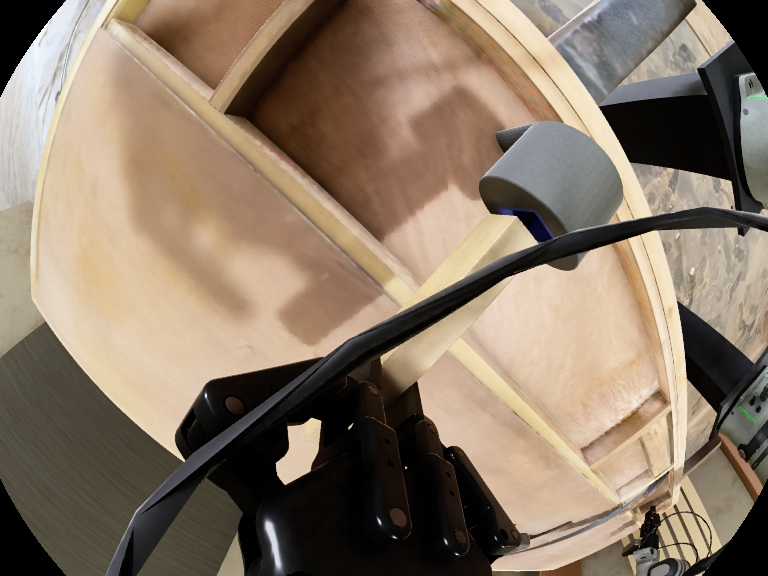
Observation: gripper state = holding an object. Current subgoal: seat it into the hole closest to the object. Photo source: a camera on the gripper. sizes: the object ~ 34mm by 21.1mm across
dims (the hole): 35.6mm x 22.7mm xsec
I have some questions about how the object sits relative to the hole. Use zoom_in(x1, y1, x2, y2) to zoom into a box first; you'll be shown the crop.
zoom_in(330, 140, 600, 410)
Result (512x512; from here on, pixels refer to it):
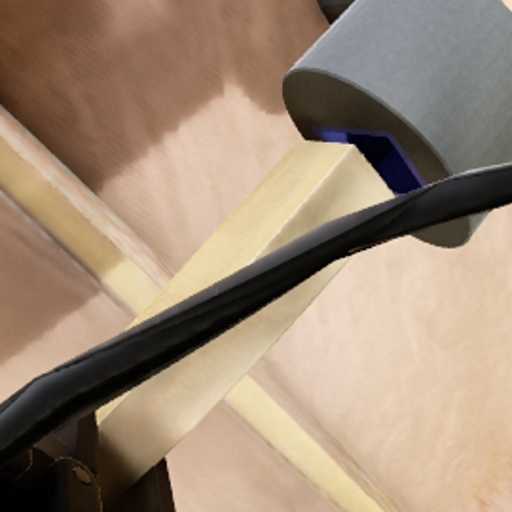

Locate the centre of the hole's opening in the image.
(372, 163)

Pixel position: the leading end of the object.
(345, 167)

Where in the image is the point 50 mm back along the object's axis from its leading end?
(230, 298)

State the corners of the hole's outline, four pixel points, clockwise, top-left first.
(318, 130), (387, 137), (431, 201), (360, 183)

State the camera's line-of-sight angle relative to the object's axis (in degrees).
72°

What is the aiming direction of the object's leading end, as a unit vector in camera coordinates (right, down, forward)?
[0.67, -0.74, -0.12]

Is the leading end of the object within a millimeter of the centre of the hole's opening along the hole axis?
No

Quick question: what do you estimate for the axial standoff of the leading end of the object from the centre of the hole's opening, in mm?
5.7 mm

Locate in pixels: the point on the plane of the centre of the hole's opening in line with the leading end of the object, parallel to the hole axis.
(357, 153)

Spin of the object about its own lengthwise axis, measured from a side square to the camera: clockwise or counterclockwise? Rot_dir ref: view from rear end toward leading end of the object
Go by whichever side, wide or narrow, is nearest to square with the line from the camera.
Clockwise

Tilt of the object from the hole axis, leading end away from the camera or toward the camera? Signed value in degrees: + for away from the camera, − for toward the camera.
-1

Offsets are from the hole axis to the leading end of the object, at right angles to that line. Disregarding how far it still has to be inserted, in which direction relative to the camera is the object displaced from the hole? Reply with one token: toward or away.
away

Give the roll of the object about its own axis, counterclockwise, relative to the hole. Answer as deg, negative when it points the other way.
2

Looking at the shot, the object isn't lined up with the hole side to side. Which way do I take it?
Right

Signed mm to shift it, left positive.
-5.1 mm

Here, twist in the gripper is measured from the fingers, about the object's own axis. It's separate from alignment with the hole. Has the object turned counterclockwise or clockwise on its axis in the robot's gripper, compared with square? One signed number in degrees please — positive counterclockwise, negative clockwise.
-2

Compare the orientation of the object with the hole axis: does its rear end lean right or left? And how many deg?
Right, 1°

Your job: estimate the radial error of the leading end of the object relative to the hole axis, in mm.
5.6 mm
